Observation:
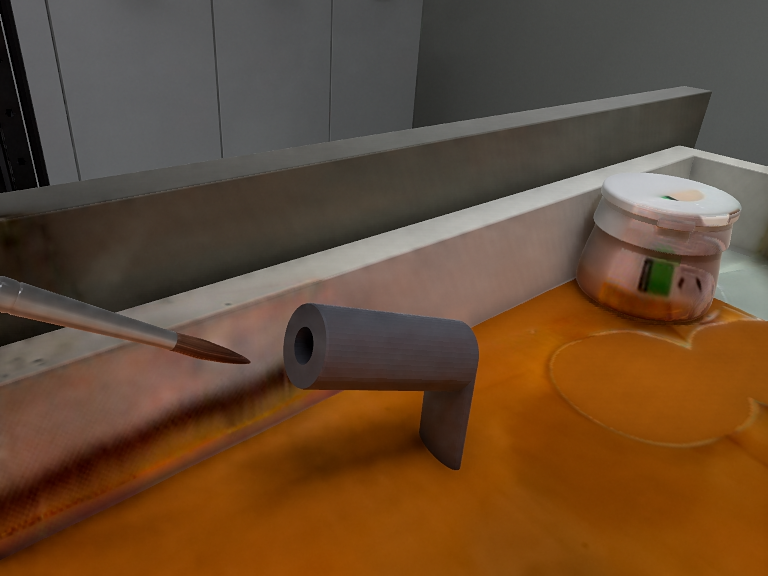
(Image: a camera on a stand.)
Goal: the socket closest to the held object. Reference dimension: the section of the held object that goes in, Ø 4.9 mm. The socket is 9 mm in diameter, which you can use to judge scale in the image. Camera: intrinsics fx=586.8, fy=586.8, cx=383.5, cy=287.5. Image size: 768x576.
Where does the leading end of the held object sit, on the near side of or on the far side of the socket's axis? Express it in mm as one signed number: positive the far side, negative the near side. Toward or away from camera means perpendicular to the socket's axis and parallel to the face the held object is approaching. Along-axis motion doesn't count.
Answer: 0
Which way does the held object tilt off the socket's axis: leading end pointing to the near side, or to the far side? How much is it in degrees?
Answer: far side, 7°
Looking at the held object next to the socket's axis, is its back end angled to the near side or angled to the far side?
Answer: near side
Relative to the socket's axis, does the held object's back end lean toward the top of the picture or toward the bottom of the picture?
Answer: up
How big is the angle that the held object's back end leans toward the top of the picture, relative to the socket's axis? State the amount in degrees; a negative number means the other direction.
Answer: +11
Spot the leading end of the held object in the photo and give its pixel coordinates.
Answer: (250, 362)
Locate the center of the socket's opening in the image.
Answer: (303, 345)
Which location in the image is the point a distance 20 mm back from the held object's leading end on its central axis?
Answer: (165, 339)
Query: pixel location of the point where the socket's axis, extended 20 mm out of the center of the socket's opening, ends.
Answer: (222, 340)
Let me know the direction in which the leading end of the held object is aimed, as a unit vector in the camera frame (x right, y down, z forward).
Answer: [0.68, 0.31, 0.66]
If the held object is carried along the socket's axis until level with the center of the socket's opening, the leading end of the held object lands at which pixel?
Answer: (302, 364)
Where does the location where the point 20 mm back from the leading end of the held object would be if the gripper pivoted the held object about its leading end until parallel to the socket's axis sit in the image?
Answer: (157, 358)
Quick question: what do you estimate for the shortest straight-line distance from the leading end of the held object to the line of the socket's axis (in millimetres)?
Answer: 4 mm
